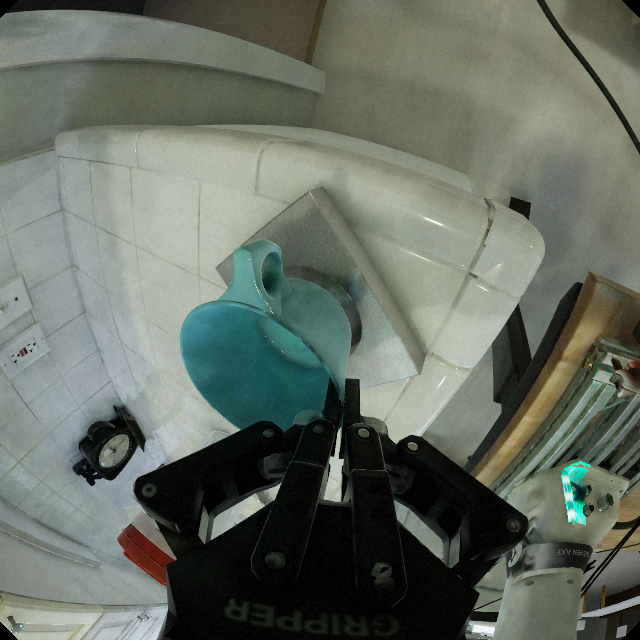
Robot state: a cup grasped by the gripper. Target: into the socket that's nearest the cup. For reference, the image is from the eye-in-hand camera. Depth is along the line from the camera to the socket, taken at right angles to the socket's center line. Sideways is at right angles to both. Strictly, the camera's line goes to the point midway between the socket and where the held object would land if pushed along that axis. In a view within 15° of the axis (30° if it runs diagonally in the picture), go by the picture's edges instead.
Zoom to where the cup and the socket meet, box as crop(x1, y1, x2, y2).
crop(180, 180, 430, 430)
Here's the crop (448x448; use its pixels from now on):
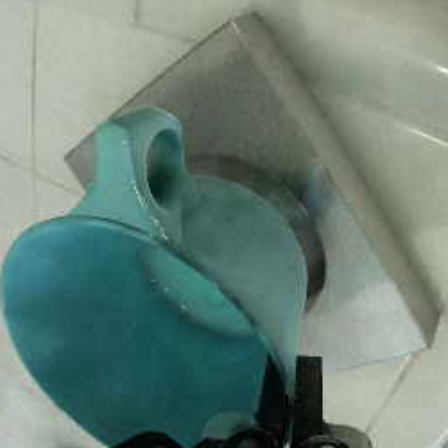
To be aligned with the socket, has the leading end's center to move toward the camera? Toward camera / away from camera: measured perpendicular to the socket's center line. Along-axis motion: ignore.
no
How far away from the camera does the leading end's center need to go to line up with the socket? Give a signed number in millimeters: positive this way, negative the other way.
3.4
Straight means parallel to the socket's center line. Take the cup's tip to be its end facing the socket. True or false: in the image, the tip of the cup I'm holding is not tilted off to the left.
False
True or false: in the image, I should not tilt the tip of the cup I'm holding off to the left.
True
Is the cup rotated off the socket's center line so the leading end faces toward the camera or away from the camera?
away
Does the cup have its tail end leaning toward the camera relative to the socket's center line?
yes
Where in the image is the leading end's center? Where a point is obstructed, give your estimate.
(219, 257)
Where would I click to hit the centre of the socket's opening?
(230, 247)
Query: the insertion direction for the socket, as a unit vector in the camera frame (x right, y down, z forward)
[0.43, -0.49, 0.76]
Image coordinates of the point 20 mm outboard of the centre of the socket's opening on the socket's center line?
(205, 274)
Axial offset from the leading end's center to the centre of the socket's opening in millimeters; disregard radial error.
12.3 mm
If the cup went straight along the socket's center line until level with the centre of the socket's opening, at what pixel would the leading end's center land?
(234, 242)
